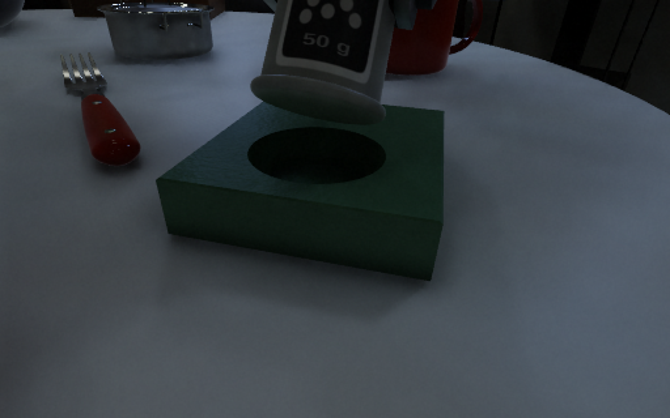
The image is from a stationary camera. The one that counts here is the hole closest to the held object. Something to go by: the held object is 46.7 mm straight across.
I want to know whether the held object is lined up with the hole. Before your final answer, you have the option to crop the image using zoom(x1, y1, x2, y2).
zoom(180, 0, 430, 250)
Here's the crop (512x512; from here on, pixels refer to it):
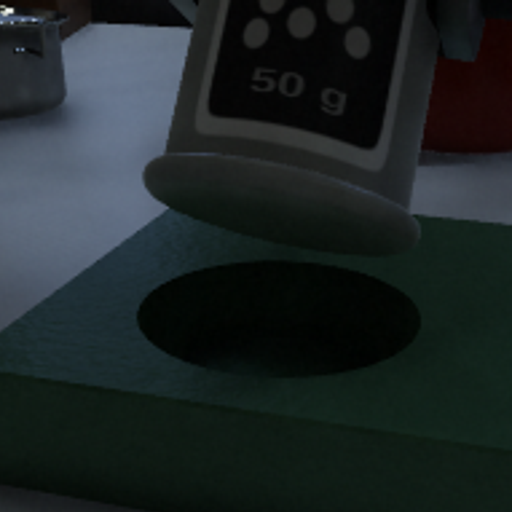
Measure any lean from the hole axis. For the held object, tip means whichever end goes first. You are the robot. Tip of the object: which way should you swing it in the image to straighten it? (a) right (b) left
a
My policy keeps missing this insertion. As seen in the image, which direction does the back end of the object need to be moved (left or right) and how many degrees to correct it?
Left, 11.0 degrees
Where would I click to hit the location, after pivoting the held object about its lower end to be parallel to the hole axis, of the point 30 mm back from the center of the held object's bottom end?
x=281, y=25
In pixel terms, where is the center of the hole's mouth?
x=280, y=310
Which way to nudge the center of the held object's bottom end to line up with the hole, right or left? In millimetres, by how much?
0 mm
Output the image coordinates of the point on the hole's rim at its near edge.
x=279, y=377
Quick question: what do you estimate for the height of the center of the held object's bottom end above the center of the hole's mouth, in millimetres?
15 mm
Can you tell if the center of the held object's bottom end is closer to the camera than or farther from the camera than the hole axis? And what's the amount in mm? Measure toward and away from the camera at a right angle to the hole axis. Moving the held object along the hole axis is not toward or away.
Farther, 1 mm
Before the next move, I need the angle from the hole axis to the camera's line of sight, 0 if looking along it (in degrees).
66.2°
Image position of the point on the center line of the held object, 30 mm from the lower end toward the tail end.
x=316, y=44
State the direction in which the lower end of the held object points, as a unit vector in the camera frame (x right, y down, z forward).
[-0.20, 0.98, 0.06]
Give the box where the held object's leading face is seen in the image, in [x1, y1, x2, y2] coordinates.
[142, 179, 415, 259]
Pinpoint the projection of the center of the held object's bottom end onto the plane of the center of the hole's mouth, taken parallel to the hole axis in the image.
x=279, y=309
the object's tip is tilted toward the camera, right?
yes
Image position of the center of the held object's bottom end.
x=280, y=224
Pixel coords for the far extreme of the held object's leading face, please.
x=268, y=243
